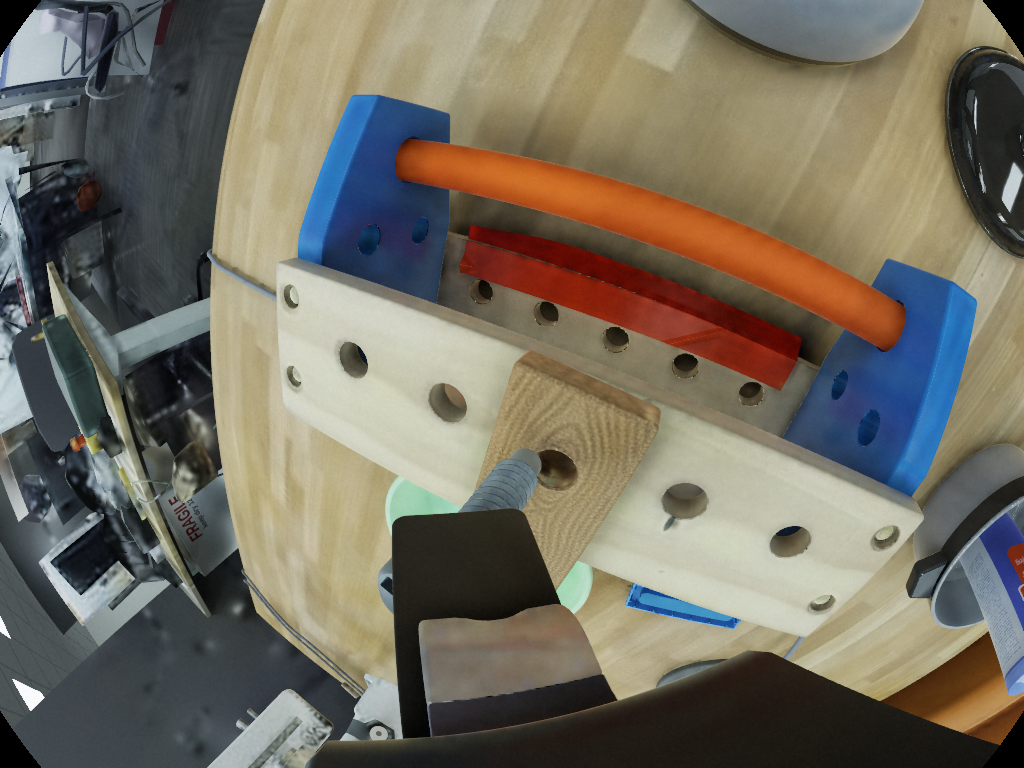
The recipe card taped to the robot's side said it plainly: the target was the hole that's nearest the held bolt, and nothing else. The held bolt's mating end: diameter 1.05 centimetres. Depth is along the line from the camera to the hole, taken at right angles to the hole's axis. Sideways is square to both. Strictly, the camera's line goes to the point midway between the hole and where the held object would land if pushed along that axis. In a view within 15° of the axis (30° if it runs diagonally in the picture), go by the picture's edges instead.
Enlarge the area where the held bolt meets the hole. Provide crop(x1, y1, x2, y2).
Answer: crop(430, 360, 610, 540)
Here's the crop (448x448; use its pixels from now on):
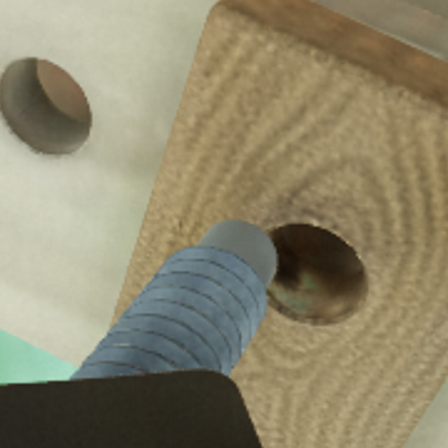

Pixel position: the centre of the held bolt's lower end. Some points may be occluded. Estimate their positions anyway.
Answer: [241, 252]

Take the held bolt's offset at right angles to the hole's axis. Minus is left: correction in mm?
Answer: 7.4 mm

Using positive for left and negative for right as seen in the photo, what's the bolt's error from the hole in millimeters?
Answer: +7.4 mm

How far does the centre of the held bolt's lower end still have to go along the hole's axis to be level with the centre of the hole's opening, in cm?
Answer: 0.76 cm

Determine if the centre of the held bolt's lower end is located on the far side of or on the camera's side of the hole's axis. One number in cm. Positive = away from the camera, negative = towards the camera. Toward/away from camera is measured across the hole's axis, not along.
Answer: -0.46

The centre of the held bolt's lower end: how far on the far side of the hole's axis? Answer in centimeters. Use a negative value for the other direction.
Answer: -0.46

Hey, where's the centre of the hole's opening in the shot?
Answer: [307, 275]

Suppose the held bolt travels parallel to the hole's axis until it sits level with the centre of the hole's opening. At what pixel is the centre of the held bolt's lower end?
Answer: [265, 214]

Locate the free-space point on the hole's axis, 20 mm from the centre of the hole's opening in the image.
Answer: [245, 389]

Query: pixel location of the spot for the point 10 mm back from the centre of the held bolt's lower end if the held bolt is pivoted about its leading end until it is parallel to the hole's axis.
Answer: [205, 308]

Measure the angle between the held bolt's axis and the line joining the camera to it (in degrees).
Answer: 37.3
